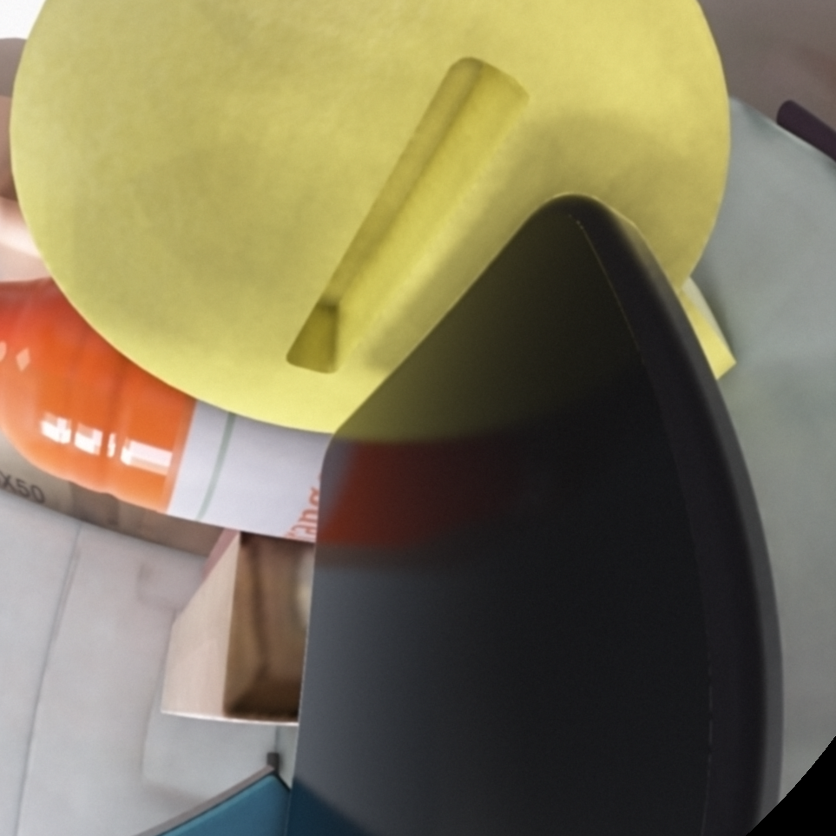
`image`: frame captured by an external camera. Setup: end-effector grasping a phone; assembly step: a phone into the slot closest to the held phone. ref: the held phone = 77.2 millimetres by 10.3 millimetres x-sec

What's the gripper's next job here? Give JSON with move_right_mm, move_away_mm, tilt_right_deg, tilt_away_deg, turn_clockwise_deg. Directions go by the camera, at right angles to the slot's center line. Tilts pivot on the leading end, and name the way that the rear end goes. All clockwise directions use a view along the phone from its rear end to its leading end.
{"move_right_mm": -7.4, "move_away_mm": -4.6, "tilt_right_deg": 0, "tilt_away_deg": 0, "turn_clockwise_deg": -1}
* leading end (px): (434, 351)
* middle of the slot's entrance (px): (382, 256)
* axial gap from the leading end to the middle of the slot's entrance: 19 mm
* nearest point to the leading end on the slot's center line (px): (388, 338)
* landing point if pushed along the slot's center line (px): (423, 270)
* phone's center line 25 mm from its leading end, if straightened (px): (448, 496)
